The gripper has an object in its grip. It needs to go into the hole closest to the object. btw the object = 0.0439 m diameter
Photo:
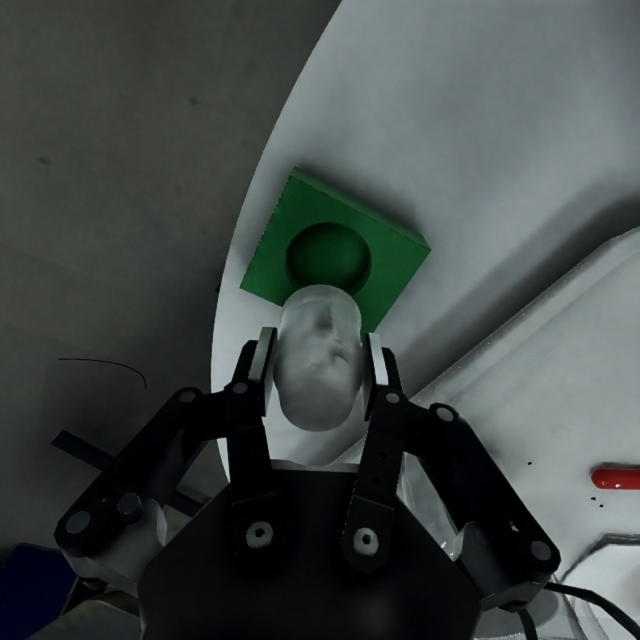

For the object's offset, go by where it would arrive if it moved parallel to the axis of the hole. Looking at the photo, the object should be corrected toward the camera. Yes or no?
Yes

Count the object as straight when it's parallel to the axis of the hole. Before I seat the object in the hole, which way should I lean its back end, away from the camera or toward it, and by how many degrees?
Away from the camera, by 2 degrees.

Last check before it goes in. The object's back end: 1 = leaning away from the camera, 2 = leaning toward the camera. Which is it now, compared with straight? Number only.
2

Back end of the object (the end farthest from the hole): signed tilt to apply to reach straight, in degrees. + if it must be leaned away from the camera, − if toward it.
2°

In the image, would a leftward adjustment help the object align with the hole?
No
